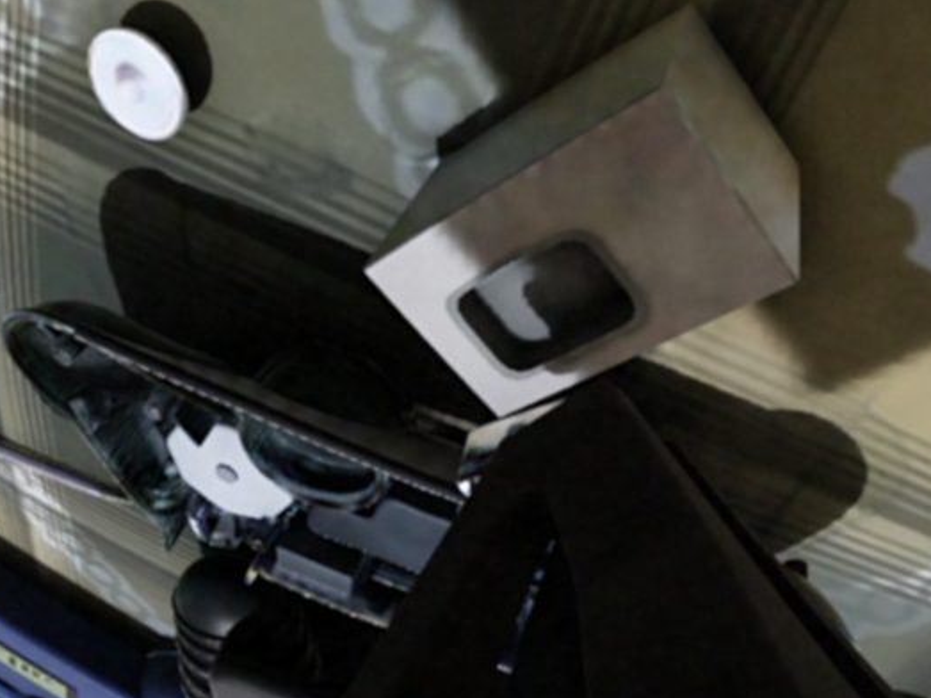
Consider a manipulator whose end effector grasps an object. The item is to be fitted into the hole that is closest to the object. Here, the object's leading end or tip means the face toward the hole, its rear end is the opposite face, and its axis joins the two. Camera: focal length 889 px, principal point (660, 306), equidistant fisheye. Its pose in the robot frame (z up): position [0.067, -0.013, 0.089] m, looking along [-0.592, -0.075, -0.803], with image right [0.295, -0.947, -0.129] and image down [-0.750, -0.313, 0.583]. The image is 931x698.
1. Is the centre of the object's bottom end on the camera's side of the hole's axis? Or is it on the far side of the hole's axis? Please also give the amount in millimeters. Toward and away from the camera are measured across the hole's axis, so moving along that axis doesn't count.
Far side, 2 mm
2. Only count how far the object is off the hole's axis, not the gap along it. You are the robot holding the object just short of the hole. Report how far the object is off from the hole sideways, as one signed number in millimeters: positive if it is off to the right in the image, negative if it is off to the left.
+6 mm
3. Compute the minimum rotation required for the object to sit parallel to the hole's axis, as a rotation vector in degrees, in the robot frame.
[2, 6, 0]
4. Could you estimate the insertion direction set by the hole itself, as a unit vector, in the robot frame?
[0.00, 0.00, -1.00]
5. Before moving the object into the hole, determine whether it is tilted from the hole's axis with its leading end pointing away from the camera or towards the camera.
Towards
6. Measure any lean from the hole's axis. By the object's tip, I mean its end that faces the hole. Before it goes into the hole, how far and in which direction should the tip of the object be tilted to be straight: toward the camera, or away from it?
6.3° away from the camera
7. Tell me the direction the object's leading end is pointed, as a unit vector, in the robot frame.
[0.11, -0.03, -0.99]
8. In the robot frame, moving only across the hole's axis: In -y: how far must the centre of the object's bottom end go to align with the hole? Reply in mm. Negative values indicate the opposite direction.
-6
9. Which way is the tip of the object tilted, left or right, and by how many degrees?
Right, 1.7 degrees
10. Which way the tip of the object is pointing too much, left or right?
It points too much to the right.
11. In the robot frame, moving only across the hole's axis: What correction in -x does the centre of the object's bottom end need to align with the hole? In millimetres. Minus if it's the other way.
-3
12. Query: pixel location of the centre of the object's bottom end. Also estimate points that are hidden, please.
(552, 440)
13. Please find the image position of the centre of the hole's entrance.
(542, 307)
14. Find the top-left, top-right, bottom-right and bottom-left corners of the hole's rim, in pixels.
(444, 300), (575, 226), (646, 315), (514, 378)
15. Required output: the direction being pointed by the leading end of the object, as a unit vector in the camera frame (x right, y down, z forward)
[0.19, -0.65, 0.74]
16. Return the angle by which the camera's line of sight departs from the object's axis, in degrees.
53.0 degrees
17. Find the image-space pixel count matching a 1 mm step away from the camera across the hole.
6.2
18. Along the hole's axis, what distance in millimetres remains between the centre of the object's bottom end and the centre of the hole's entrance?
19 mm
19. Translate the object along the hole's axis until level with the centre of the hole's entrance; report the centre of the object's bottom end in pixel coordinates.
(584, 339)
